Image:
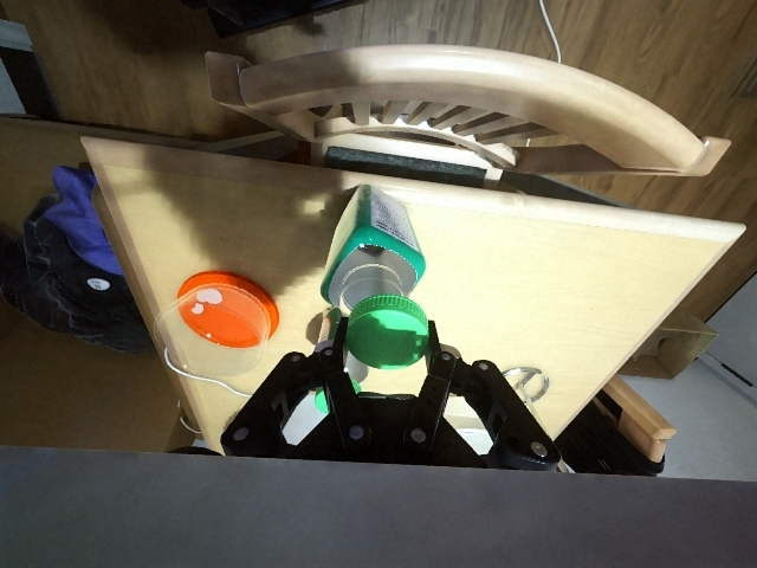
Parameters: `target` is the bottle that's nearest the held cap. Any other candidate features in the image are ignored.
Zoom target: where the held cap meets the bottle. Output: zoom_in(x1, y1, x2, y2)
zoom_in(300, 210, 480, 390)
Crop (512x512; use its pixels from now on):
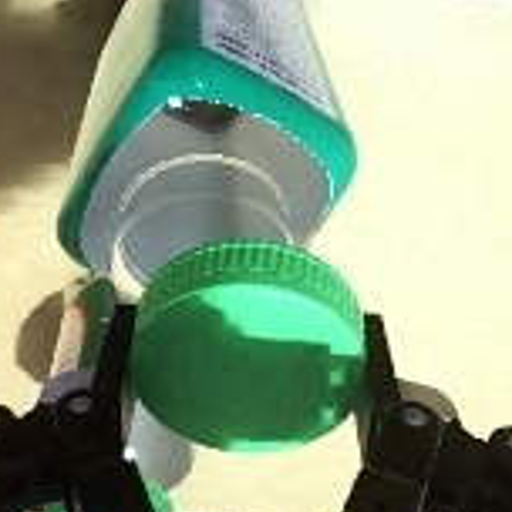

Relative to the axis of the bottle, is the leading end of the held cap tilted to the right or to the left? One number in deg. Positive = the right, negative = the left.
5

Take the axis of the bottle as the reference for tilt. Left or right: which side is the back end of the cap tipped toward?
Left

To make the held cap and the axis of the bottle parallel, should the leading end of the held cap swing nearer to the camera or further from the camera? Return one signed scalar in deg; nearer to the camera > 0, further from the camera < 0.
-1

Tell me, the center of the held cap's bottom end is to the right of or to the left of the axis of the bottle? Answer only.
Right

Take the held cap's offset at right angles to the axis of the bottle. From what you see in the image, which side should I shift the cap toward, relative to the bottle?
The left

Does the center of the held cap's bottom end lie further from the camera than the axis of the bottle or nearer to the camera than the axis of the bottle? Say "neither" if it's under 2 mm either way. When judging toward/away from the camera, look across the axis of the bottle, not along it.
Further

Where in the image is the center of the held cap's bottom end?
[248, 329]

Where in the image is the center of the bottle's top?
[204, 240]

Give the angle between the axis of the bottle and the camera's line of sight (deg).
35°

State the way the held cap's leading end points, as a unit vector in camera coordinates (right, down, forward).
[0.06, -0.56, 0.83]

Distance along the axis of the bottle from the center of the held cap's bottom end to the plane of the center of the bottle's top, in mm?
36.0 mm

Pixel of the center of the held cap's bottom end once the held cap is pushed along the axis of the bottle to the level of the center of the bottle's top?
[242, 249]
